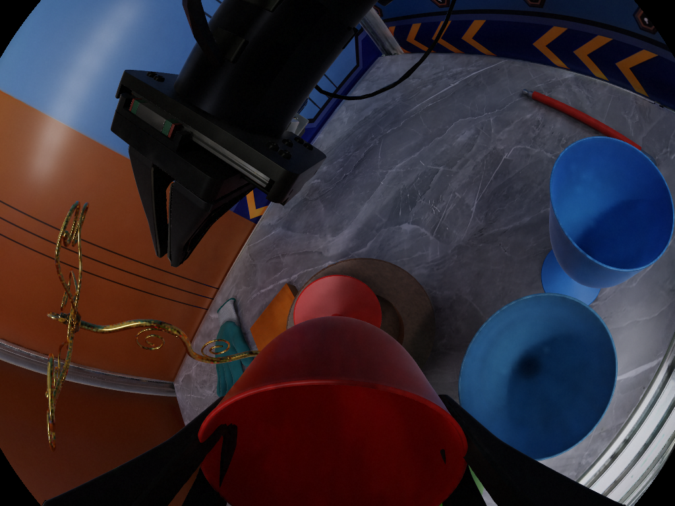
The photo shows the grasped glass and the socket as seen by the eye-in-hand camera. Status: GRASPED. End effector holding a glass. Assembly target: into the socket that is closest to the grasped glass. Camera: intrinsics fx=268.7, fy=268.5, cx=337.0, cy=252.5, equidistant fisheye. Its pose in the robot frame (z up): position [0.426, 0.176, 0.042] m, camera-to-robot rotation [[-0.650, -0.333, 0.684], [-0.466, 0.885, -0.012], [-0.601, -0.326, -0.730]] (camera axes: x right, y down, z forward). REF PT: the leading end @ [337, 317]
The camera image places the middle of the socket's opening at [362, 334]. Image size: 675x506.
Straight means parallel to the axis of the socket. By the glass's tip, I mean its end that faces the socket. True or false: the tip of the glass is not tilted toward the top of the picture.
False
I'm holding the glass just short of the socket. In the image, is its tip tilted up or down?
Up
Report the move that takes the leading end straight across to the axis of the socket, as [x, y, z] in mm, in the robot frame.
[-21.7, 6.8, -19.9]
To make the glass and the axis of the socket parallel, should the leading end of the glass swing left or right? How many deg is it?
Left, 0.5 degrees
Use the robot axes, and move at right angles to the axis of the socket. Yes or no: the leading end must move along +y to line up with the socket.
Yes
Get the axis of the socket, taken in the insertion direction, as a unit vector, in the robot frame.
[0.68, 0.00, -0.74]
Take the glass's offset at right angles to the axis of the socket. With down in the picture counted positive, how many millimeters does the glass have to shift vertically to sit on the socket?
20 mm
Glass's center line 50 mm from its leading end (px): [336, 341]
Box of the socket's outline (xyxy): [319, 292, 404, 373]
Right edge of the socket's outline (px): [404, 333]
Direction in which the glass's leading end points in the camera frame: [0.01, -0.08, 1.00]
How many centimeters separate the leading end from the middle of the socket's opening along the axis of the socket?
Unclear at this size: roughly 0 to 2.3 cm. A closer look would help.
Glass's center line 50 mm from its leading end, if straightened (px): [337, 334]
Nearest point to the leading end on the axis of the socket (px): [364, 339]
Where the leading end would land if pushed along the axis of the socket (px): [337, 314]
